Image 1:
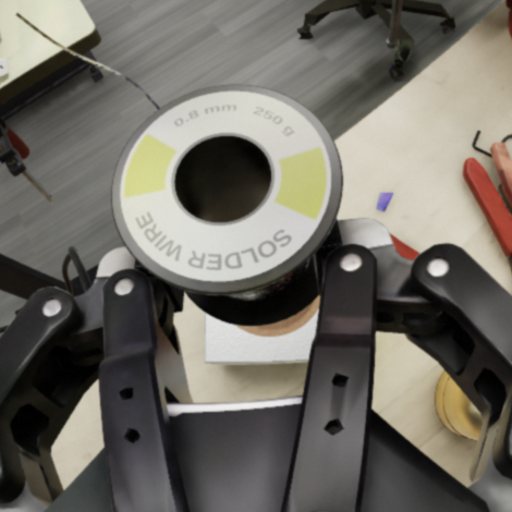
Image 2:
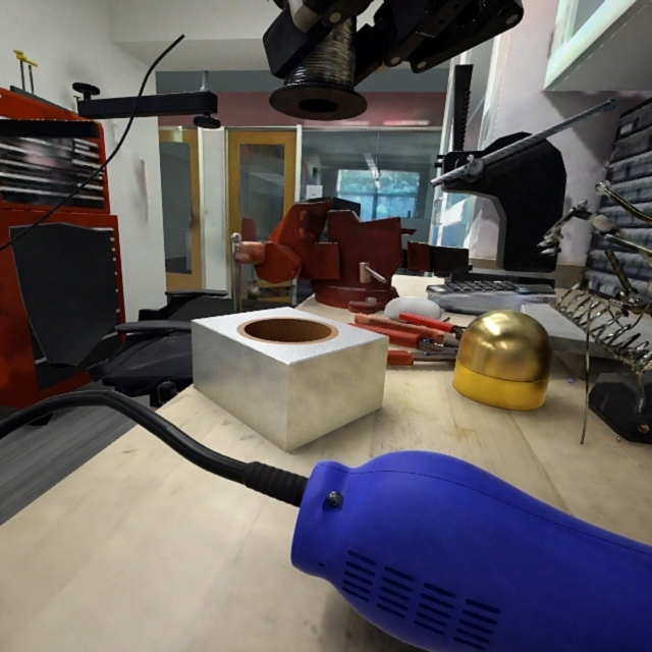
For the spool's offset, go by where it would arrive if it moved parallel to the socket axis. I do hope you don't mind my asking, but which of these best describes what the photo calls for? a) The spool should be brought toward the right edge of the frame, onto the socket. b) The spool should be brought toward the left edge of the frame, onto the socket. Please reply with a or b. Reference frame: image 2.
b

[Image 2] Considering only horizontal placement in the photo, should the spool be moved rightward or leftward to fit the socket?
It should be moved leftward.

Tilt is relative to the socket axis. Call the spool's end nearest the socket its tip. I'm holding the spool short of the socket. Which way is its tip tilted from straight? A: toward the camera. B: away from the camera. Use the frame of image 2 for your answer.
A

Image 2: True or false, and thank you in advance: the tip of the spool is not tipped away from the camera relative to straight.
True

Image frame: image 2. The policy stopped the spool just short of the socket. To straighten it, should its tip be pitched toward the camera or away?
Its tip should be pitched away from the camera.

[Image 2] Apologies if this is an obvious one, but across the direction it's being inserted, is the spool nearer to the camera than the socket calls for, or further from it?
nearer

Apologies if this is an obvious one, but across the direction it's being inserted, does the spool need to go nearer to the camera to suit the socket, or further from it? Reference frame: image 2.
further

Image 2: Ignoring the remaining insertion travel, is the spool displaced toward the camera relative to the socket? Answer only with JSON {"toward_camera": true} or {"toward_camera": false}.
{"toward_camera": true}
